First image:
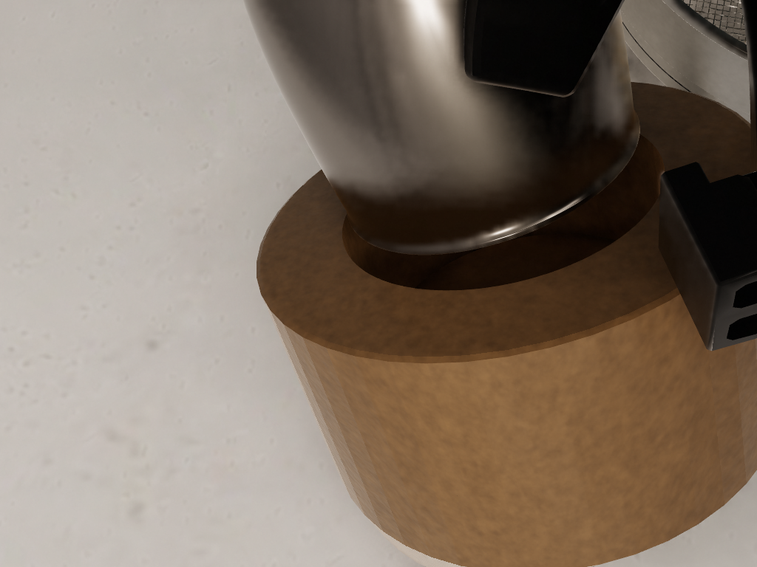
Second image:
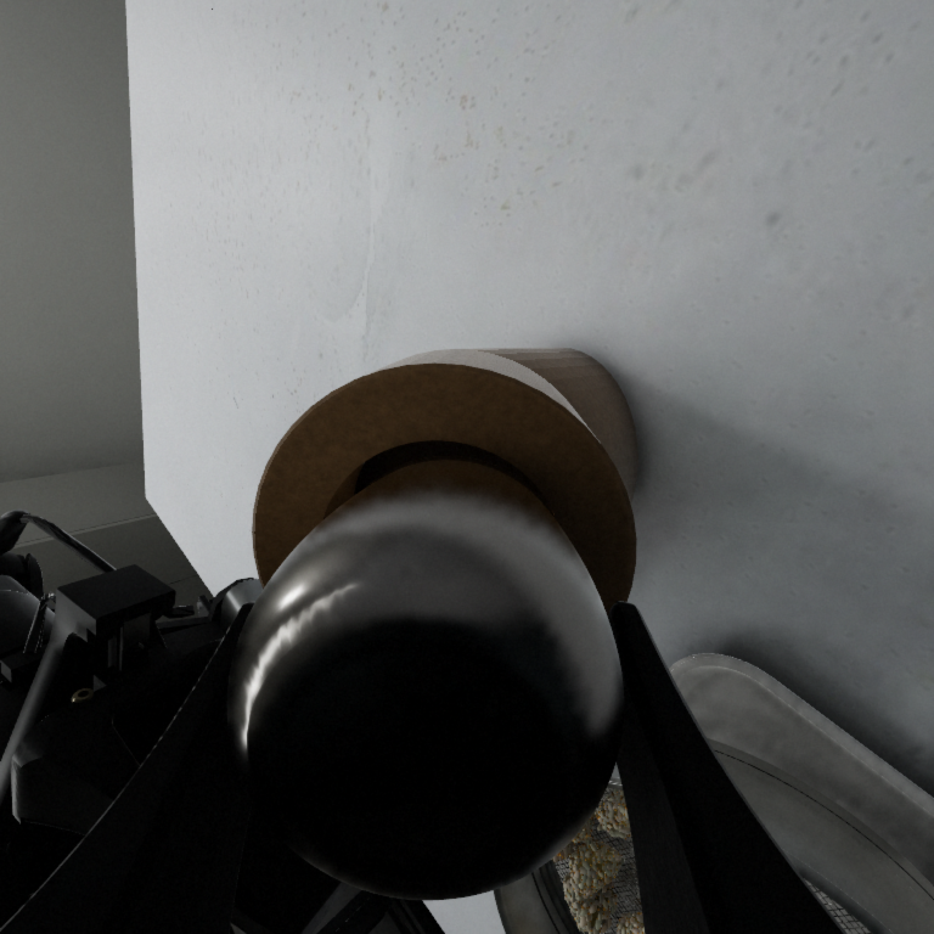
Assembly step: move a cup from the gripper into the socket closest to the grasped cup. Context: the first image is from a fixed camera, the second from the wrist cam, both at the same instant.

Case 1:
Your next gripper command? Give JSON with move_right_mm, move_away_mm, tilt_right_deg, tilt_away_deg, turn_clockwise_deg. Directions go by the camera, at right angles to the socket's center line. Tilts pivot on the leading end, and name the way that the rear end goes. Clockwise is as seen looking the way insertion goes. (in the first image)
{"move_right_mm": 0.4, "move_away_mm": -3.8, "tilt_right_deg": 5, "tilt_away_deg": 0, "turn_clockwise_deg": 0}
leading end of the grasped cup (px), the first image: x=488, y=166
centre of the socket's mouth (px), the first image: x=496, y=192
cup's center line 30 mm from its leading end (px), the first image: x=447, y=49
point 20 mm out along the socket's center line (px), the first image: x=478, y=116
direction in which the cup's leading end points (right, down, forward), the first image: [0.35, 0.78, 0.52]
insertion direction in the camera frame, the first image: [0.27, 0.80, 0.53]
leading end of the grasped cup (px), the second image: x=449, y=570
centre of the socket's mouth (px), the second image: x=439, y=559
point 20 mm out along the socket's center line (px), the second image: x=430, y=594
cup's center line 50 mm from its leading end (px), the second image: x=430, y=674
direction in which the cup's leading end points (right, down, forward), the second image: [0.04, -0.21, 0.98]
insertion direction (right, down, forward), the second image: [0.07, -0.29, 0.95]
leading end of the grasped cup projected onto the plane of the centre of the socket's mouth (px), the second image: x=451, y=561
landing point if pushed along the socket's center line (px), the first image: x=492, y=185
